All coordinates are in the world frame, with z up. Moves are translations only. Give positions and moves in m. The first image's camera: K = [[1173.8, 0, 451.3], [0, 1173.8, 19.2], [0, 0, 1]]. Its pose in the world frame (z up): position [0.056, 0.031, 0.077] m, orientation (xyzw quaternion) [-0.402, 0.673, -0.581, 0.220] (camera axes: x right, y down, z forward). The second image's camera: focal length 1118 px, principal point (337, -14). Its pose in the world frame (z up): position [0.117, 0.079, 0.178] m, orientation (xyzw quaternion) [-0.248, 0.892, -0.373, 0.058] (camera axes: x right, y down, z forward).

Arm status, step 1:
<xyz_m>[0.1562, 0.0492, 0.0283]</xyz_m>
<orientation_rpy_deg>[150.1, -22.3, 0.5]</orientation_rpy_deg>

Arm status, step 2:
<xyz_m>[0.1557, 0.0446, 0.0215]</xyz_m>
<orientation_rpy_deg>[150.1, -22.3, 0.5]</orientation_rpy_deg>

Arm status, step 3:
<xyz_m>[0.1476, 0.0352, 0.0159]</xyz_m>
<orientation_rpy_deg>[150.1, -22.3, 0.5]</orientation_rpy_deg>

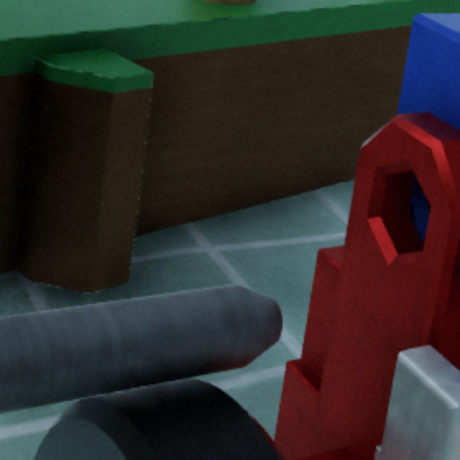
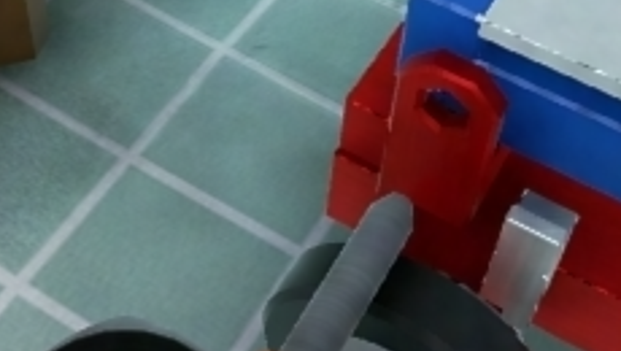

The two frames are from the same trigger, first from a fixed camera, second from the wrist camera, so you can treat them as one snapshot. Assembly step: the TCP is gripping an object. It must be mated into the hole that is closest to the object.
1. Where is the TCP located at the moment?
[0.1476, 0.0352, 0.0159]
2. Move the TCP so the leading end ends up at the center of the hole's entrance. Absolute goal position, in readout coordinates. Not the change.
[0.1476, 0.0221, 0.0260]
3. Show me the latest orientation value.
[150.1, -22.3, 0.5]
